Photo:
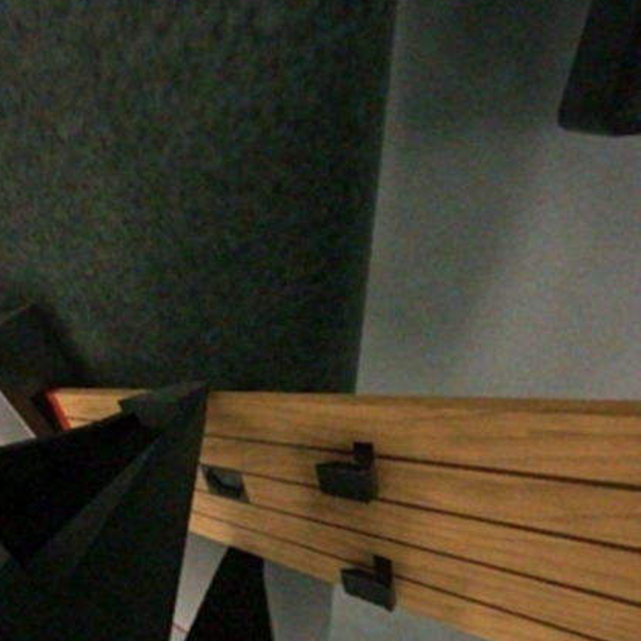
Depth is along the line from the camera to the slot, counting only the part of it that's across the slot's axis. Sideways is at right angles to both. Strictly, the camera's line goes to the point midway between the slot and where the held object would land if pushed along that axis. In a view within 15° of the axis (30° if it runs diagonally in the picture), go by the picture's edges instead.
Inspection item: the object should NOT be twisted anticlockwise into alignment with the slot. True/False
False

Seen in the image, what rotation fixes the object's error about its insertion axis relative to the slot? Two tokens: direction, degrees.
anticlockwise 7.6

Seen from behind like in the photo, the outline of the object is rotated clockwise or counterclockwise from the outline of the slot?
clockwise
